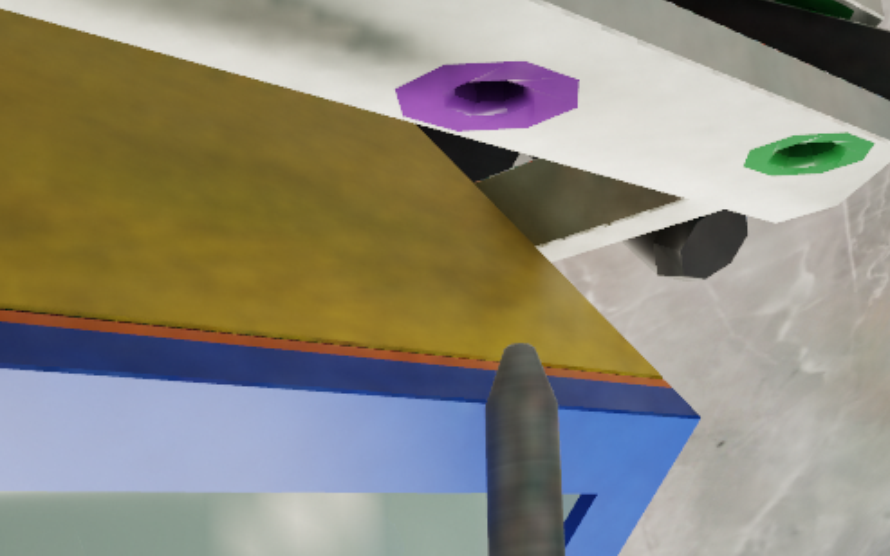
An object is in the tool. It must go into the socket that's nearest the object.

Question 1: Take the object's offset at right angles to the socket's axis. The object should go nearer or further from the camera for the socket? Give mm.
Further, 5.9 mm.
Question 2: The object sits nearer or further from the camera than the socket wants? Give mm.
Nearer, 5.9 mm.
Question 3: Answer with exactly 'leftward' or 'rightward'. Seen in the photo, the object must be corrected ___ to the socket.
leftward
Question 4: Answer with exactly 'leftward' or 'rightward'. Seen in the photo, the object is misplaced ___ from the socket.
rightward
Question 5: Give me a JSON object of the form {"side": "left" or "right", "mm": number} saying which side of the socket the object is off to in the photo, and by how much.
{"side": "right", "mm": 1.7}
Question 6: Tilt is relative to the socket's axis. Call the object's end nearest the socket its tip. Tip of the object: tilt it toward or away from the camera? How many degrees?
Toward, 3°
